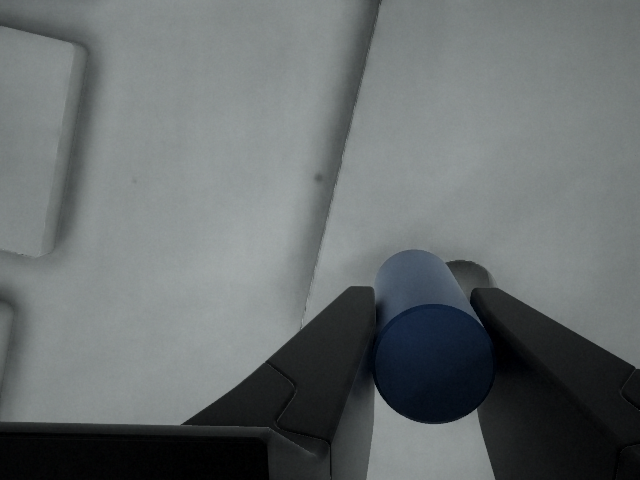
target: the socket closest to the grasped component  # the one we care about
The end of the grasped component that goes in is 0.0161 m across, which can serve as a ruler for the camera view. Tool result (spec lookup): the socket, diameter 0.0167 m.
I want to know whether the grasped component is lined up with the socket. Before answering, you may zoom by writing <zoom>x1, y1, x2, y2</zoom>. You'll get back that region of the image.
<zoom>260, 160, 520, 420</zoom>
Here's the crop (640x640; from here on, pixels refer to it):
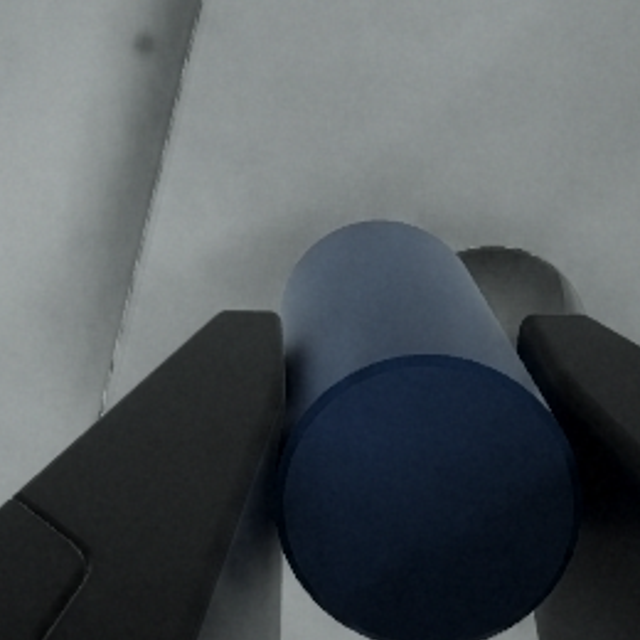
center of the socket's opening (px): x=491, y=340
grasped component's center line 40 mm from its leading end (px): x=412, y=452
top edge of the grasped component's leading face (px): x=381, y=218
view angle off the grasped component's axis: 12°
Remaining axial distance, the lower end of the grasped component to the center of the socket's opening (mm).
Can't tell exactly when looking along the axis: about 5 to 22 mm. A look from the side would settle it.
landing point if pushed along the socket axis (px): x=372, y=284
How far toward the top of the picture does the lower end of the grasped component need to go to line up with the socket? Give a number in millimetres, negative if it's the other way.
-4.8
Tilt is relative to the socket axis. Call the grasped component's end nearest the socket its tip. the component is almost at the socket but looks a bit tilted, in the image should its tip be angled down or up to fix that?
its tip should be angled up.
